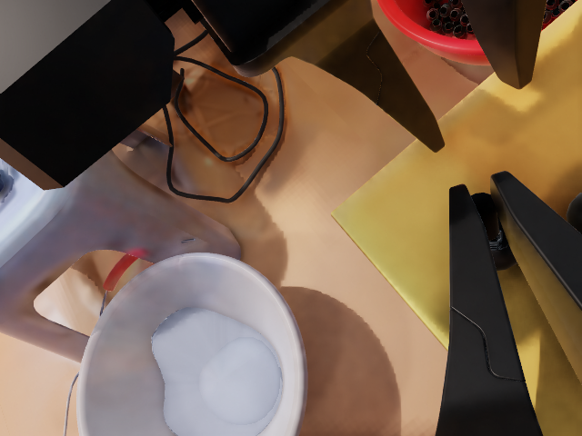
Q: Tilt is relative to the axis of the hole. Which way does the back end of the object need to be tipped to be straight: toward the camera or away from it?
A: The back end needs to be tipped toward the camera.
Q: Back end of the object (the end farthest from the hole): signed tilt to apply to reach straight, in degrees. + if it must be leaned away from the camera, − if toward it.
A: -22°
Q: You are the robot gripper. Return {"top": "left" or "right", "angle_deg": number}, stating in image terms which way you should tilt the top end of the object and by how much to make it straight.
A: {"top": "right", "angle_deg": 4}
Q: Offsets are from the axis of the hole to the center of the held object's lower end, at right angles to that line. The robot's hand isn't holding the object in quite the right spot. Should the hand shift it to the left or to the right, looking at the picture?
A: It should shift it to the right.
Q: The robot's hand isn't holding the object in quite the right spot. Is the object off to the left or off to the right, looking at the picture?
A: It's off to the left.
